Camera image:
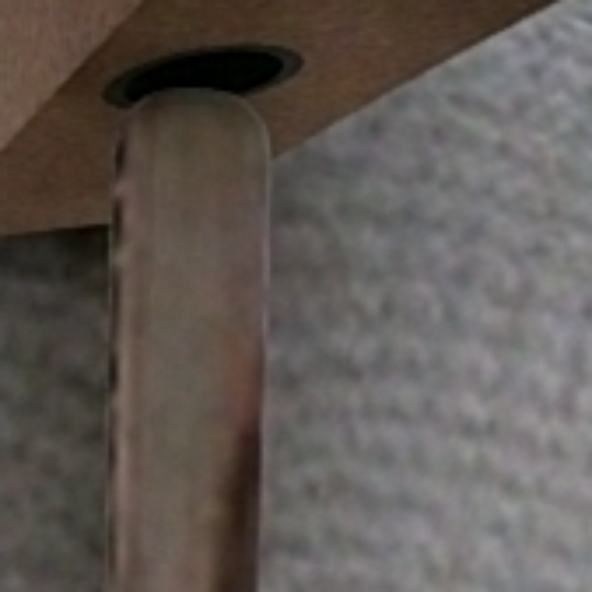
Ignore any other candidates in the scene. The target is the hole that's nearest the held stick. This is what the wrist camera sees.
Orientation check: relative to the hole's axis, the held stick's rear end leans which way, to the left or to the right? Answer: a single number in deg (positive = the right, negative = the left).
-12

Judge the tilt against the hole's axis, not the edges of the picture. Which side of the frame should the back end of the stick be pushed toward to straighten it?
Right

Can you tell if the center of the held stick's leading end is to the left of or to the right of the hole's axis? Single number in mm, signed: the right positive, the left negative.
-1.6

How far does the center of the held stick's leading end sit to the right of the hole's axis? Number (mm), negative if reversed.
-1.6
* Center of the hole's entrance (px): (203, 79)
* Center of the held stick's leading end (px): (193, 103)
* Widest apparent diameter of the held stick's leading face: 128 px
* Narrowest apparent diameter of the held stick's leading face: 38 px
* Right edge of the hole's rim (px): (283, 65)
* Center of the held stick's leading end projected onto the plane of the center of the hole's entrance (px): (189, 83)
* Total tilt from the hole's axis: 12°
